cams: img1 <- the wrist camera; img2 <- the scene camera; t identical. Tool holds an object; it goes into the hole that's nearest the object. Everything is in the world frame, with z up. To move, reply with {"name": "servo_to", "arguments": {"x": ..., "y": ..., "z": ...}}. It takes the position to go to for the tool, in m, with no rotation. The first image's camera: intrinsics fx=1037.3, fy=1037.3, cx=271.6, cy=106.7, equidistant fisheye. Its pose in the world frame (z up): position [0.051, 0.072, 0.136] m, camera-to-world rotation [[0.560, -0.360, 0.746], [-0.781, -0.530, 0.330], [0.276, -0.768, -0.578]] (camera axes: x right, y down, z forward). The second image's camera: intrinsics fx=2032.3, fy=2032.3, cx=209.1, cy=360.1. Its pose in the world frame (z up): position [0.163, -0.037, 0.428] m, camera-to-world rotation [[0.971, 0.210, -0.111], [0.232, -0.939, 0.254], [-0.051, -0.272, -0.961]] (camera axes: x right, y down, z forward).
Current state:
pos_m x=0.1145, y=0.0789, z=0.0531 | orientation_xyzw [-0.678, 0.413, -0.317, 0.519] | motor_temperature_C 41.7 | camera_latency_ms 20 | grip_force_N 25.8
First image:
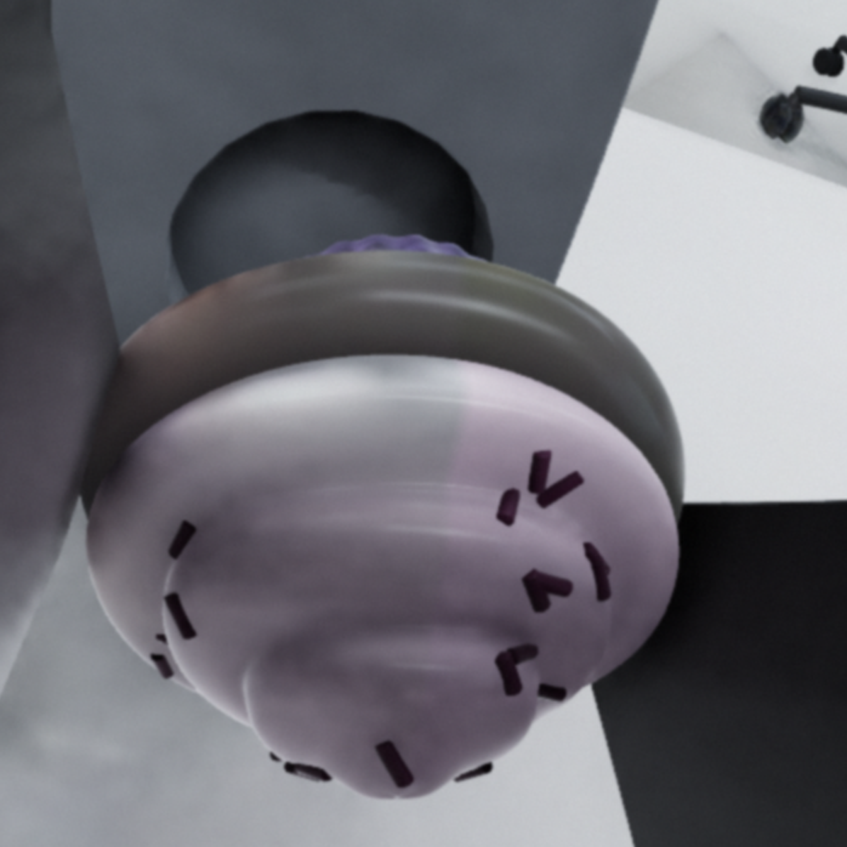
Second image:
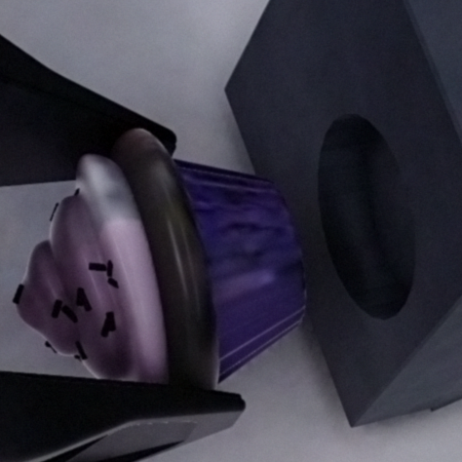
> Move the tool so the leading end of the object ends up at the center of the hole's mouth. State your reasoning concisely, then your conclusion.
Now at x=0.1145, y=0.0789, z=0.0531
Move by x=0.0130, y=0.0131, z=-0.0083
x: 0.1145 + 0.0130 = 0.1275
y: 0.0789 + 0.0131 = 0.0920
z: 0.0531 - 0.0083 = 0.0448
So: {"name": "servo_to", "arguments": {"x": 0.1275, "y": 0.0920, "z": 0.0448}}
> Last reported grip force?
25.8 N
